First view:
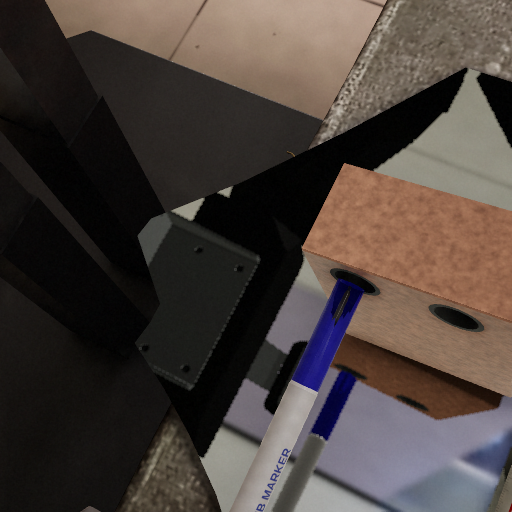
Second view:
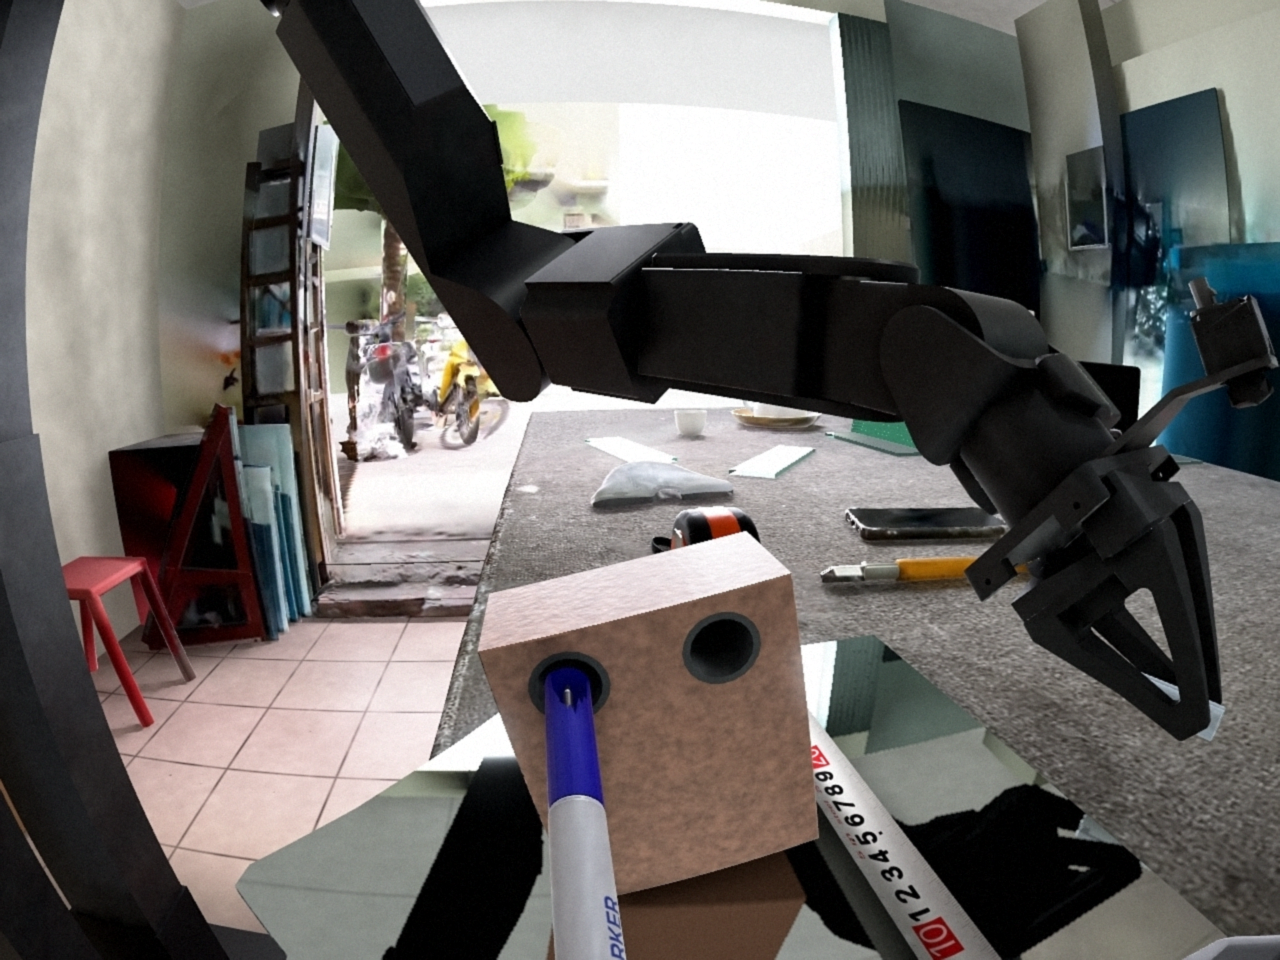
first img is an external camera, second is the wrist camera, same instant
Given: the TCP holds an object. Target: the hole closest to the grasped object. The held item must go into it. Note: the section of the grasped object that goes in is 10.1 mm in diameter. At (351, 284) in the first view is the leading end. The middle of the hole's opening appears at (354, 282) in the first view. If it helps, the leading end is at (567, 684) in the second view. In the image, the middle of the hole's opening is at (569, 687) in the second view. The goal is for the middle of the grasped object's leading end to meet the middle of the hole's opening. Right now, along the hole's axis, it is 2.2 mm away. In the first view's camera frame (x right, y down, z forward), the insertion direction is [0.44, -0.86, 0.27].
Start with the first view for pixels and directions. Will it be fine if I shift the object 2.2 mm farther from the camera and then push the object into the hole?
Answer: No. Swing the object's back end 8° closer to the camera, pivoting on its leading end. Then make that move, and push it straight in.
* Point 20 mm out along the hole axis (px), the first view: (331, 332)
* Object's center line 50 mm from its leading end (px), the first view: (289, 417)
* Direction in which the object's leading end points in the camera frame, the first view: [0.43, -0.89, 0.12]
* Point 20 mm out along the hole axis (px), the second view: (574, 736)
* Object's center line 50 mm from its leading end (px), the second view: (581, 862)
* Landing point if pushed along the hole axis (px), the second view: (566, 679)
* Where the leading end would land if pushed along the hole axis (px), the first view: (353, 279)
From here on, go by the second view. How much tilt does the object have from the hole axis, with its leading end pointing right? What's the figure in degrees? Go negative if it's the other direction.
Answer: +1
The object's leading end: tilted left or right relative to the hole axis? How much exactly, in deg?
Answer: Right, 1°
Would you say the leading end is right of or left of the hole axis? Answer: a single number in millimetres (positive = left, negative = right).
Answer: +0.5
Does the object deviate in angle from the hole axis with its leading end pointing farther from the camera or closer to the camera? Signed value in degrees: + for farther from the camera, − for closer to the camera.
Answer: -8
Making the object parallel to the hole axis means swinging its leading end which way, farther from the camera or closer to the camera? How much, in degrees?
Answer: Farther, 8°
